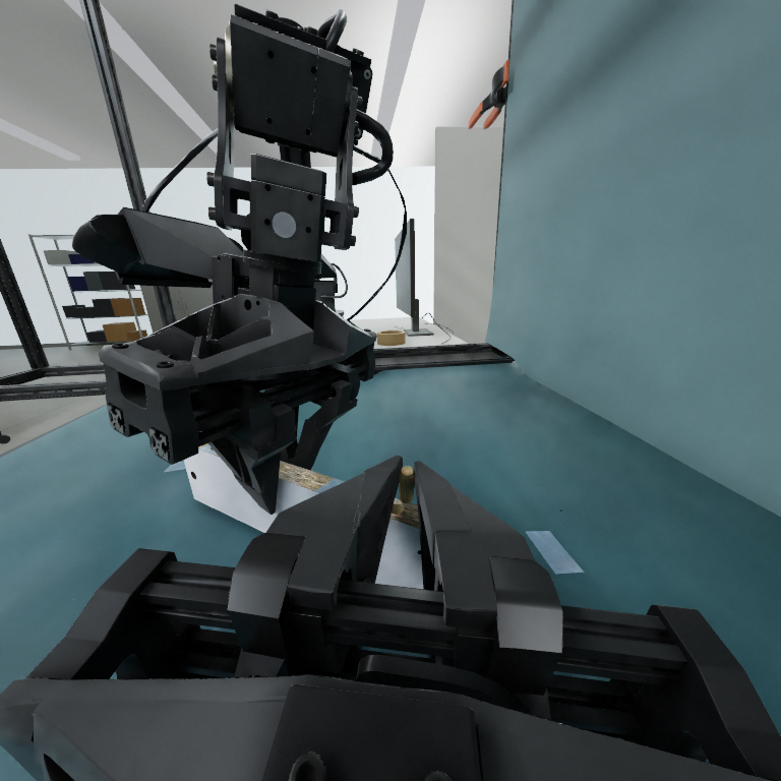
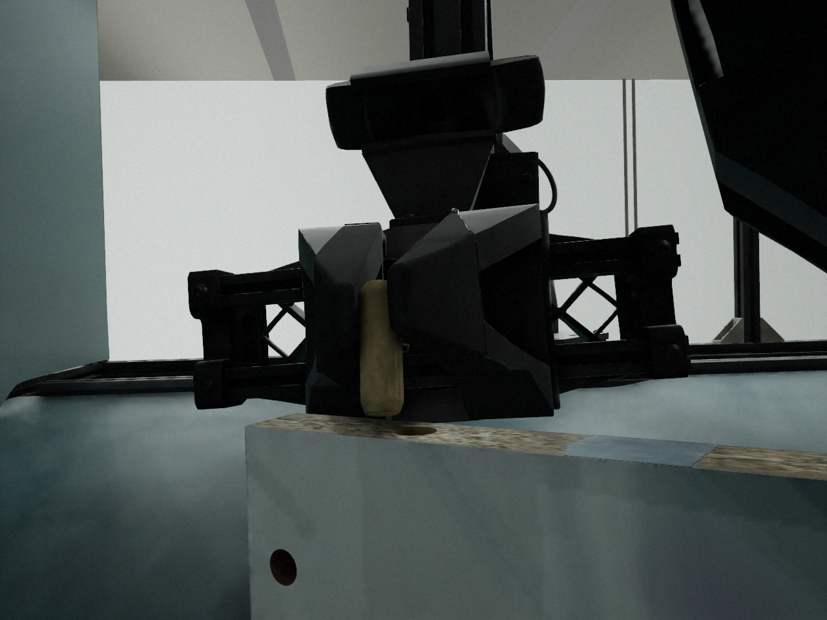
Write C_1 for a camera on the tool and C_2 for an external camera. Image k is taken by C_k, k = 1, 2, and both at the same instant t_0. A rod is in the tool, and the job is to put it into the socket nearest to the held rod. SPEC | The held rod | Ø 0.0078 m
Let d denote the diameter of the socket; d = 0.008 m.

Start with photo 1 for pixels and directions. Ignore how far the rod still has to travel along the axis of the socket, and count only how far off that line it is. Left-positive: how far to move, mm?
5.6 mm
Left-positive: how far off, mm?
-5.6 mm
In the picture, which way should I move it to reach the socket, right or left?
left
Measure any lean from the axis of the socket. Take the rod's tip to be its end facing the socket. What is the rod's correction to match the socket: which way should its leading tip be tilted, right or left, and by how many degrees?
Right, 2 degrees
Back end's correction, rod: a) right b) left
b
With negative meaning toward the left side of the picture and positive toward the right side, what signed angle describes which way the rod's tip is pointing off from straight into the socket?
-2°
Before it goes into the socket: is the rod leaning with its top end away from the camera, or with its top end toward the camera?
toward
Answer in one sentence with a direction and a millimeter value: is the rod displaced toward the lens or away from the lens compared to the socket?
It is displaced 3.2 mm away from the lens.
